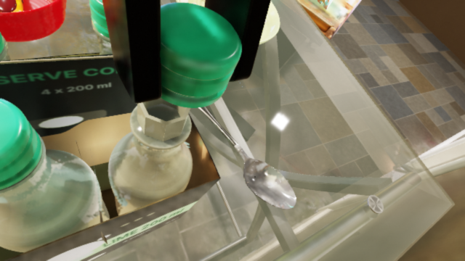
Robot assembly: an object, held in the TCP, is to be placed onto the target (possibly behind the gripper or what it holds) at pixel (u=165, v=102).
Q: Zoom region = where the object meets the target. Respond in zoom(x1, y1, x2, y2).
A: zoom(120, 20, 300, 200)
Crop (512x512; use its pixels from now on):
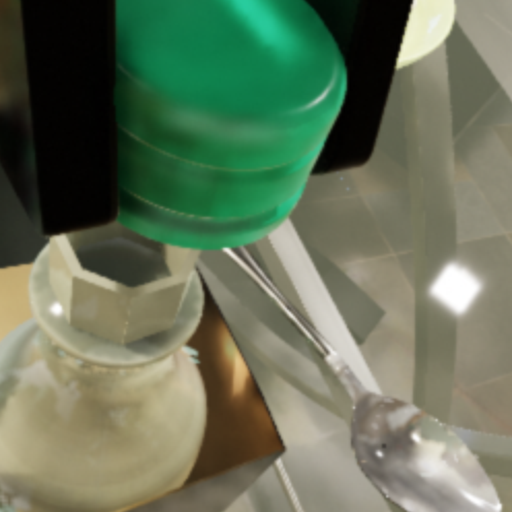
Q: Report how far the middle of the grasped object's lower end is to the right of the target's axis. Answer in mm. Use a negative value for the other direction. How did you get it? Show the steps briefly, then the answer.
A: Lower end at (189, 159), target at (130, 232)
Gap along the axis ≈ 20.9 mm
Pushed straight on, it lands at (161, 263)
Its miss has a component of 37.5 px to the right
Scale that way ≈ 7.65 px/mm
Offset = 37.5 / 7.65 = 4.9 mm
=> 4.9
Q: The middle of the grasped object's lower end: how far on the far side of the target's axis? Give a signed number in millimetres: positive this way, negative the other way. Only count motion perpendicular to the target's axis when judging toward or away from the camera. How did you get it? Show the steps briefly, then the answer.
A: Lower end at (189, 159), target at (130, 232)
Gap along the axis ≈ 20.9 mm
Pushed straight on, it lands at (161, 263)
Its miss has a component of 22.2 px nearer to the camera
Scale that way ≈ 6.03 px/mm
Offset = 22.2 / 6.03 = 3.7 mm
=> -3.7
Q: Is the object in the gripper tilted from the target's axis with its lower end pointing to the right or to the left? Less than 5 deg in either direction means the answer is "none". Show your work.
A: Lower end at (189, 159)
10 mm back along its center line: (206, 89)
If it were straight, that would be at (207, 91)
The difference has a component of 2.2 px to the left
At about 10.47 px/mm, that's 2.2 / 10.47 = 0.2 mm
Its upper end leans asin(0.2 / 10) = 1° that way, so its lower end points to the right
=> none
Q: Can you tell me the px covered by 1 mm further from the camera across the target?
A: 5.9
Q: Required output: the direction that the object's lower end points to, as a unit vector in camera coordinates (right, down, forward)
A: [-0.32, 0.51, 0.80]
